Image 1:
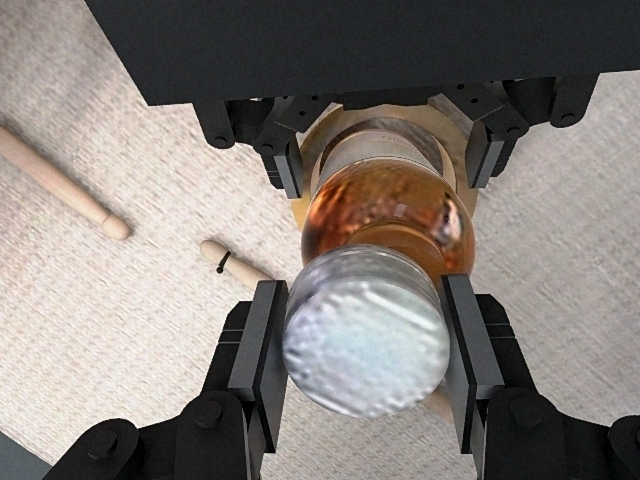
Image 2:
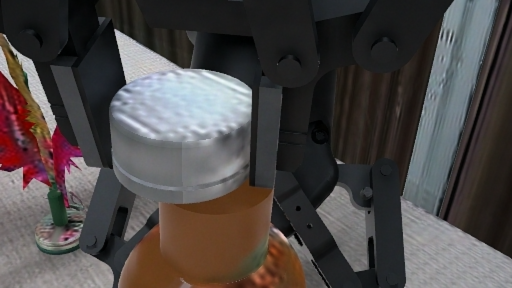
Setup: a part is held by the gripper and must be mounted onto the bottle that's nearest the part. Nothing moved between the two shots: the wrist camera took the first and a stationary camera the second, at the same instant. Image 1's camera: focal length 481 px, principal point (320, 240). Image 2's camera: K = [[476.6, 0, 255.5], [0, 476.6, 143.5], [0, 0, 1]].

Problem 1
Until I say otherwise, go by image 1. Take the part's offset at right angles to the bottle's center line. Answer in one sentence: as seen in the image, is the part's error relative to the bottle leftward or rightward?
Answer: Its error is leftward.
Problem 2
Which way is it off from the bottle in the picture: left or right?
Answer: Left
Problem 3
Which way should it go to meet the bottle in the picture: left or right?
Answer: Right
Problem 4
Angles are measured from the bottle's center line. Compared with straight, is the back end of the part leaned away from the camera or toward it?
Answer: Away from the camera
